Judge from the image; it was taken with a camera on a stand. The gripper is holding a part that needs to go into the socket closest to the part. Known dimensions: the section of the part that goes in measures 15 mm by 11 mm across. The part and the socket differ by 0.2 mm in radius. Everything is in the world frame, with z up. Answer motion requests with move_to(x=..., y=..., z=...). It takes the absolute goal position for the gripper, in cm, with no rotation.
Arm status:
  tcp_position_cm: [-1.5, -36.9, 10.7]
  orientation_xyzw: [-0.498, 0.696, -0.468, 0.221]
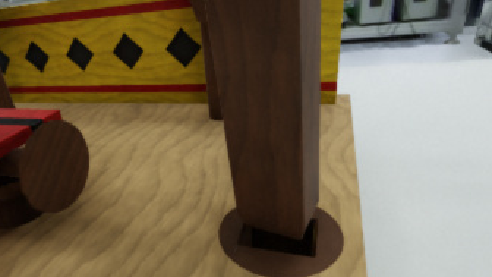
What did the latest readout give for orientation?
[-0.498, 0.696, -0.468, 0.221]
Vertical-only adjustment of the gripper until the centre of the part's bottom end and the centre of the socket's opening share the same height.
move_to(x=-1.5, y=-36.9, z=10.4)
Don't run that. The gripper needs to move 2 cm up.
move_to(x=-1.5, y=-36.9, z=12.7)
